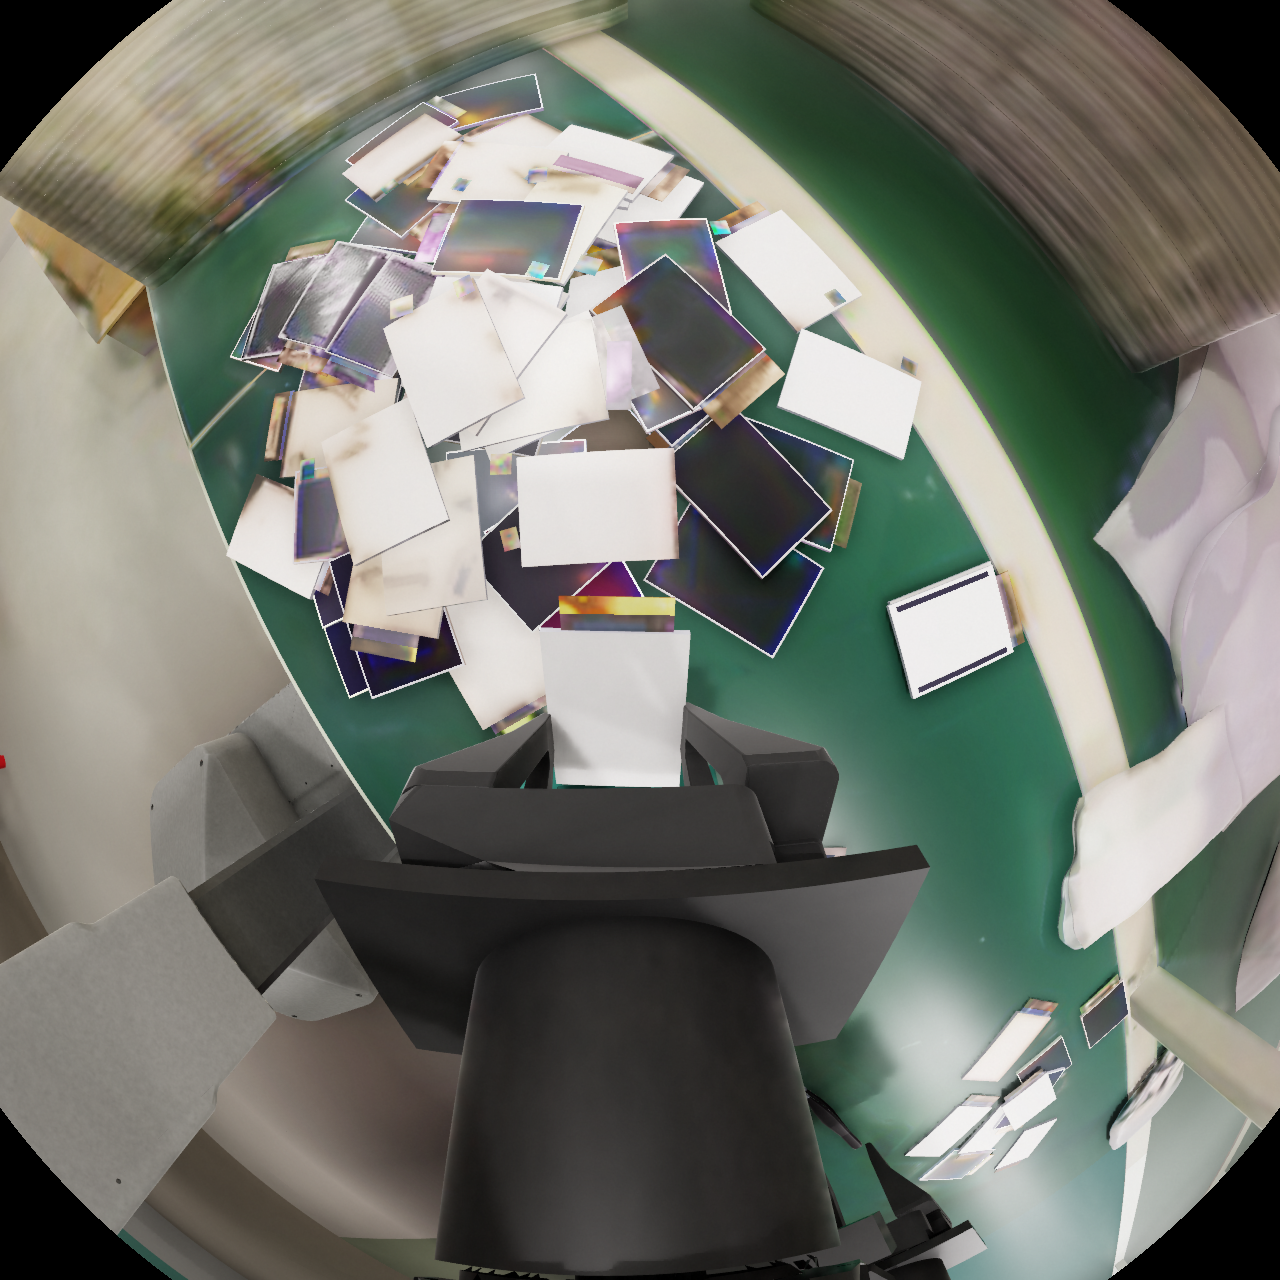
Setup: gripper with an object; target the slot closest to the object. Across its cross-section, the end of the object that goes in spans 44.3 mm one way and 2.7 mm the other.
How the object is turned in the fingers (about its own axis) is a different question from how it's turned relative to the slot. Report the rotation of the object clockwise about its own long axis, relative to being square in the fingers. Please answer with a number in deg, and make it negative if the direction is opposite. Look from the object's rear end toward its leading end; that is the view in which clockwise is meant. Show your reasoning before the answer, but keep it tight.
Across its leading end, its midline runs from (558, 781) to (677, 785)
Square in the fingers, that would run from (557, 784) to (677, 782)
So it's rolled about 4° clockwise
So: 4
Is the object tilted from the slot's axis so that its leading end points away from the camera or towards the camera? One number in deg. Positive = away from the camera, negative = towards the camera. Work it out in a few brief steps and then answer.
If it were straight, the object would be seen about 55° from end-on
It's seen about 44° from end-on
Its rear end leans 55 - 44 = 11° towards the camera, so its leading end points away from the camera
So: 11
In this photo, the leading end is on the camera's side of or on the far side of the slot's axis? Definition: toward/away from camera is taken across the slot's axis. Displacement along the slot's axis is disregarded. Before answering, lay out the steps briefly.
Leading end at (617, 783), slot at (618, 788)
Gap along the axis ≈ 4.1 mm
Pushed straight in, it lands at (617, 793)
Its miss has a component of 4.2 px towards the camera
Scale that way ≈ 1.58 px/mm
Offset = 4.2 / 1.58 = 2.7 mm
So: Camera's side
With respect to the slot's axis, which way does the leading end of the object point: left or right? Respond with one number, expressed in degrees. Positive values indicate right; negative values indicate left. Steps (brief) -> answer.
Leading end at (617, 783)
50 mm back along its center line: (616, 669)
If it were straight, that would be at (614, 654)
The difference has a component of 1.6 px right
At about 3.21 px/mm, that's 1.6 / 3.21 = 0.5 mm
Its rear end leans asin(0.5 / 50) = 1° that way, so its leading end points left
So: -1
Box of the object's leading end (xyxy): [557, 778, 677, 787]
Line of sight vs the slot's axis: 55°
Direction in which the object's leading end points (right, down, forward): [-0.02, 0.86, 0.52]
